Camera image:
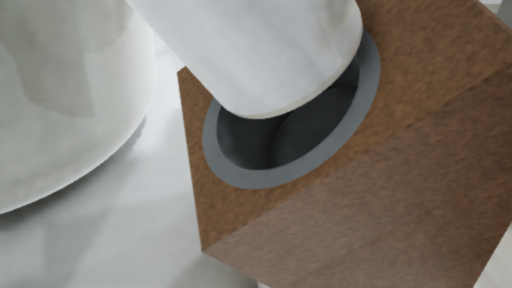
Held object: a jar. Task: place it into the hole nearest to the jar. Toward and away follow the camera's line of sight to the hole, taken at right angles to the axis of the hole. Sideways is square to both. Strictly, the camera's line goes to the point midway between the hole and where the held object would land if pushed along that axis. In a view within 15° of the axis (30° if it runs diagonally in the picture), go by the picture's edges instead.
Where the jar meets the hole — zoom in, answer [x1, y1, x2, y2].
[140, 0, 420, 280]
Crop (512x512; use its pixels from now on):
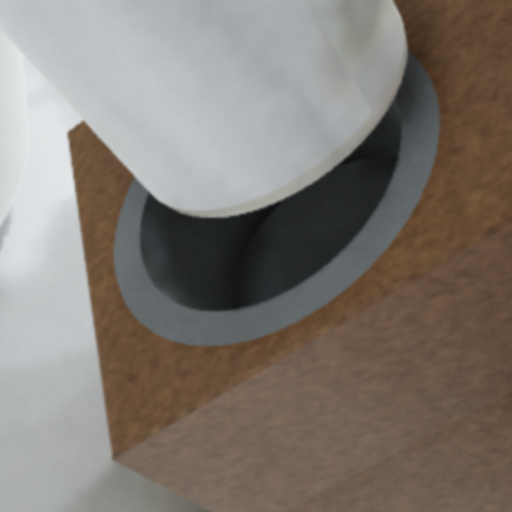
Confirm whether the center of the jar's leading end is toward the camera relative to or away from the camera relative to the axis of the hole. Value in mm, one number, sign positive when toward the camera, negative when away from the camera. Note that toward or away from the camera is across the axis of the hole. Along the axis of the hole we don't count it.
-5.8
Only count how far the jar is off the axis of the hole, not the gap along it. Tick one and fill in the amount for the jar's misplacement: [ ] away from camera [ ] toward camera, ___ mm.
Away from camera, 5.8 mm
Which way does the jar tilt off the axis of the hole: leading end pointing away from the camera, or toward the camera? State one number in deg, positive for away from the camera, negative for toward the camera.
-5
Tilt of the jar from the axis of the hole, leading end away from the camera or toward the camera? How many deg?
toward, 5°
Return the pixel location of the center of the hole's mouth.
[259, 177]
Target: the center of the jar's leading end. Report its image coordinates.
[275, 112]
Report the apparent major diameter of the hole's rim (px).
307 px
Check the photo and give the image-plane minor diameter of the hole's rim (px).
194 px
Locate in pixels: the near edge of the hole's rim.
[330, 264]
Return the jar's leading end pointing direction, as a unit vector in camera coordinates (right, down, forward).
[0.53, 0.59, 0.61]
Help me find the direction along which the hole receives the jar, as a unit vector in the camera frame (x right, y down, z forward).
[0.57, 0.49, 0.66]
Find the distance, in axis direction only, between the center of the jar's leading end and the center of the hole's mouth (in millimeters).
3.0 mm
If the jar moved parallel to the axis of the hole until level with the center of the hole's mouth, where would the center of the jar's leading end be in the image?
[285, 124]
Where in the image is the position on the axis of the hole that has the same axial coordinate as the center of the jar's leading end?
[249, 167]
